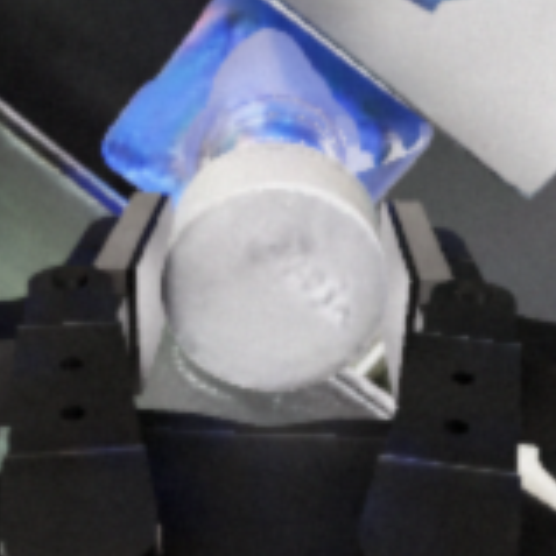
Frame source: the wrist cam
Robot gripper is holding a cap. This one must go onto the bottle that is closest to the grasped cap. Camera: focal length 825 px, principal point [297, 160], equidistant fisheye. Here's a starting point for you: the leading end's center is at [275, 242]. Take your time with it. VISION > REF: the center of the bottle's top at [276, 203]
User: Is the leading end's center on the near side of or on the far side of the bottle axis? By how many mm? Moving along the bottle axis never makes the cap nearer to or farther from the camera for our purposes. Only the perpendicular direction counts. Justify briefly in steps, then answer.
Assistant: Leading end at [275, 242], bottle at [276, 203]
Gap along the axis ≈ 31.0 mm
Pushed straight on, it lands at [275, 191]
Its miss has a component of 12.9 px to the near side
Scale that way ≈ 4.1 px/mm
Offset = 12.9 / 4.1 = 3.1 mm
Answer: 3.1 mm to the near side

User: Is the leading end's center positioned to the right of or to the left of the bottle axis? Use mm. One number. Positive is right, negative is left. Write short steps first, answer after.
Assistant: Leading end at [275, 242], bottle at [276, 203]
Gap along the axis ≈ 31.0 mm
Pushed straight on, it lands at [275, 191]
Its miss has a component of 0.9 px left
Scale that way ≈ 4.34 px/mm
Offset = 0.9 / 4.34 = 0.2 mm
Answer: -0.2

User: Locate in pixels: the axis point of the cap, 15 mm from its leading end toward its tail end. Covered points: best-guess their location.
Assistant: [275, 275]

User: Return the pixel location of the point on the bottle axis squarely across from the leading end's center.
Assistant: [276, 256]

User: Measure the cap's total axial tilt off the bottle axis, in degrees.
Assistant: 1
